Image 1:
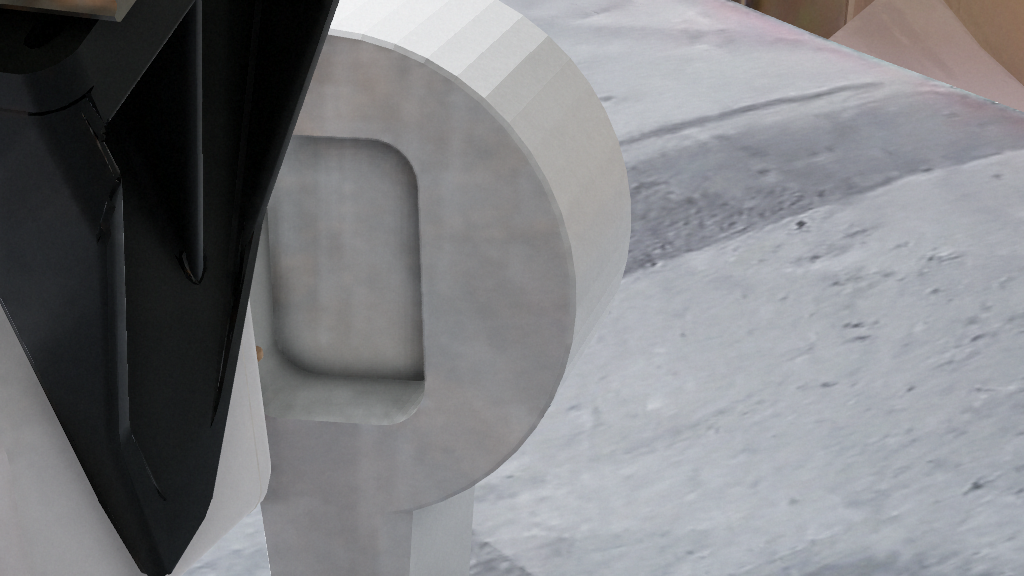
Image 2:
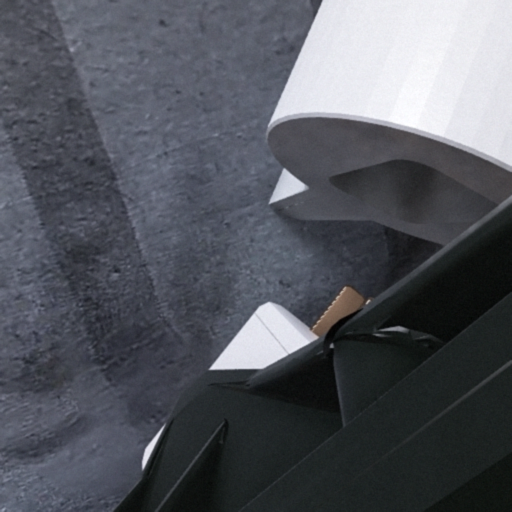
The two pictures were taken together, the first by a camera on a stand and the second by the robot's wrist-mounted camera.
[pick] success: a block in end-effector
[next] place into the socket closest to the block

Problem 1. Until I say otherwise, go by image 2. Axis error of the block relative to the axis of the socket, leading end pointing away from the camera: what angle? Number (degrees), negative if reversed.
-1
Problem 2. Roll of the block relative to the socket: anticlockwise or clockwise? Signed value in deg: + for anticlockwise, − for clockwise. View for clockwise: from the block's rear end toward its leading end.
0
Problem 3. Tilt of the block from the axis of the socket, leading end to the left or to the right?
right
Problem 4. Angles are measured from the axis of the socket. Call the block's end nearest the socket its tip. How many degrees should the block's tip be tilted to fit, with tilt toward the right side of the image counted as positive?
-16°
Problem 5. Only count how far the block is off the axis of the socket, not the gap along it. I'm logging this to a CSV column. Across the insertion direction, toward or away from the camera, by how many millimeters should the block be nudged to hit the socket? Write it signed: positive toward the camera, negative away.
-6
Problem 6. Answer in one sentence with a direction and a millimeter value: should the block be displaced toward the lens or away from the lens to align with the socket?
It should be displaced 6 mm away from the lens.
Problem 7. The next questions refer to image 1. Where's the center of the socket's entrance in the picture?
(323, 281)
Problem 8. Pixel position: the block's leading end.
(241, 305)
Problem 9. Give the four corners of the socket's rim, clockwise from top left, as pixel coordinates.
(218, 131), (416, 140), (426, 428), (235, 414)
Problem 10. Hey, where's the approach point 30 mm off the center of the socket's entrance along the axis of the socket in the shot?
(252, 352)
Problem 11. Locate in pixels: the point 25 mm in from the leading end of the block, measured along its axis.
(133, 392)
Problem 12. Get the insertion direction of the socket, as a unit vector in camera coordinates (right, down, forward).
[0.24, -0.31, 0.92]
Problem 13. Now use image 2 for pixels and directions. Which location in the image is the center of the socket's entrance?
(408, 196)
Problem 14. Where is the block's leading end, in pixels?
(368, 297)
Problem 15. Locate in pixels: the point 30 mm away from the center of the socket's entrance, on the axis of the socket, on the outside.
(360, 315)
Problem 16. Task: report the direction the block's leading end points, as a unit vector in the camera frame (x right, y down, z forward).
[0.63, -0.78, 0.01]
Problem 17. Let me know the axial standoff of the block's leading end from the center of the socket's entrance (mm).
26
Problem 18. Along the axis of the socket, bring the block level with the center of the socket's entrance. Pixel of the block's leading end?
(411, 189)
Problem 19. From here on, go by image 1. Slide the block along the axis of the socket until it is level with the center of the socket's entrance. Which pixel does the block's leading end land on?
(303, 246)
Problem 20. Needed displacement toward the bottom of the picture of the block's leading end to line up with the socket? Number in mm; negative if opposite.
+5
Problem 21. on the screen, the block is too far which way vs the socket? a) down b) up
b
